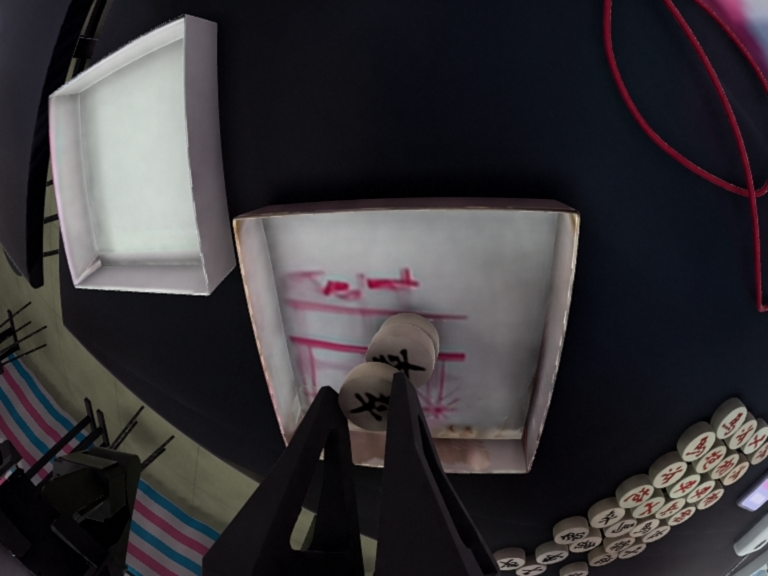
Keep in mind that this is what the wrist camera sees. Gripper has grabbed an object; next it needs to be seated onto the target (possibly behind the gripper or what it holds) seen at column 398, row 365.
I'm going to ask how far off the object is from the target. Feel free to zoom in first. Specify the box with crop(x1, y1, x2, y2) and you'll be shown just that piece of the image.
crop(290, 270, 490, 470)
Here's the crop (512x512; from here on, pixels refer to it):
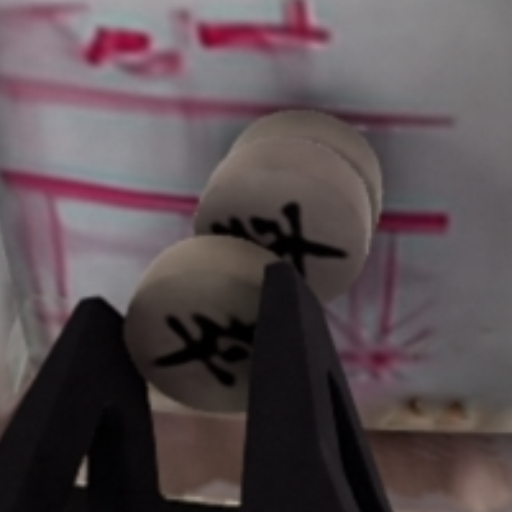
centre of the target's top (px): (278, 245)
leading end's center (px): (224, 307)
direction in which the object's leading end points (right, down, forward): [0.17, -0.30, 0.94]
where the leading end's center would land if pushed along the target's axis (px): (228, 294)
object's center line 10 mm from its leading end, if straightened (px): (210, 349)
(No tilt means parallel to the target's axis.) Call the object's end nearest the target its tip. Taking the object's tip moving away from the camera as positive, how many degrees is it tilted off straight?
4°
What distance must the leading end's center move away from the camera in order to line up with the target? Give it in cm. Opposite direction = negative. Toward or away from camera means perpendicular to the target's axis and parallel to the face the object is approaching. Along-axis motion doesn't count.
-1.17
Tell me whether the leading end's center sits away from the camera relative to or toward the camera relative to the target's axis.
away
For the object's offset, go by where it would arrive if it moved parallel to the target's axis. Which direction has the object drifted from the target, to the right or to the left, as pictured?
It has drifted to the left.
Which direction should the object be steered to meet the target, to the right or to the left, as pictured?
It should be steered to the right.
